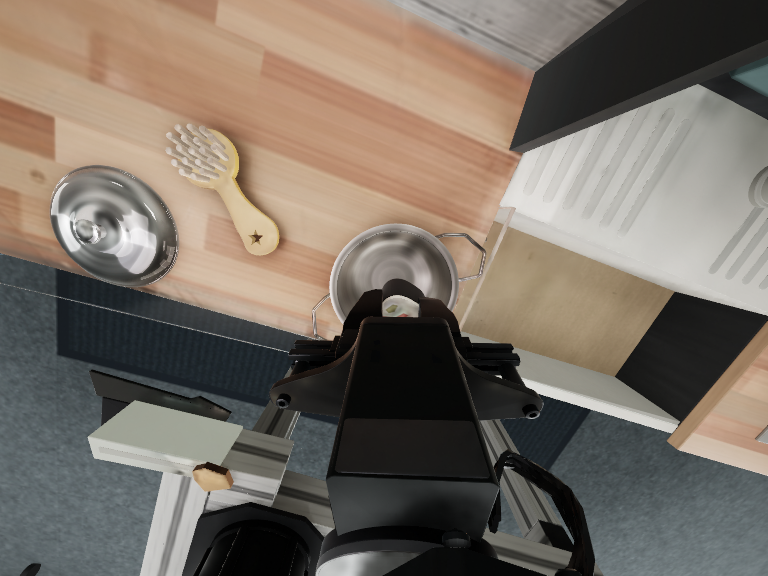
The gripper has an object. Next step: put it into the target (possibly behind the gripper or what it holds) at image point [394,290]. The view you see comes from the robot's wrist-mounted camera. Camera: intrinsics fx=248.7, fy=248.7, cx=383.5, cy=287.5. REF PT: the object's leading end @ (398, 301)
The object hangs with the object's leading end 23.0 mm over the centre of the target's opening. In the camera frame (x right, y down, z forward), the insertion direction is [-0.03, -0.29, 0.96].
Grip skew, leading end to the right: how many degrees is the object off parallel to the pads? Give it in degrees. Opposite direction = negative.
0
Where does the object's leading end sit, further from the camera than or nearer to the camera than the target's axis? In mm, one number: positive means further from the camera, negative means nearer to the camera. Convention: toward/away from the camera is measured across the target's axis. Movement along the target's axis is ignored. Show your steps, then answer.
Leading end at (398, 301), target at (394, 290)
Gap along the axis ≈ 23.0 mm
Pushed straight in, it lands at (395, 291)
Its miss has a component of 0.4 px further from the camera
Scale that way ≈ 1.29 px/mm
Offset = 0.4 / 1.29 = 0.3 mm
Answer: 0.3
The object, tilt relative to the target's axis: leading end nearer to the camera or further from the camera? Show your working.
If it were straight, the object would be seen about 20° from end-on
It's seen about 33° from end-on
Its tail end leans 33 - 20 = 13° further from the camera, so its leading end points nearer to the camera
Answer: nearer
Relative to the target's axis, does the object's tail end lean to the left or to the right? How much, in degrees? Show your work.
Leading end at (398, 301)
10 mm back along its center line: (398, 310)
If it were straight, that would be at (399, 307)
The difference has a component of 2.1 px to the left
At about 1.63 px/mm, that's 2.1 / 1.63 = 1.3 mm
Its tail end leans asin(1.3 / 10) = 7° that way, so its leading end points to the right
Answer: left, 7°
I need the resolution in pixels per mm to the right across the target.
1.4
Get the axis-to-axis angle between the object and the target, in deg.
14°
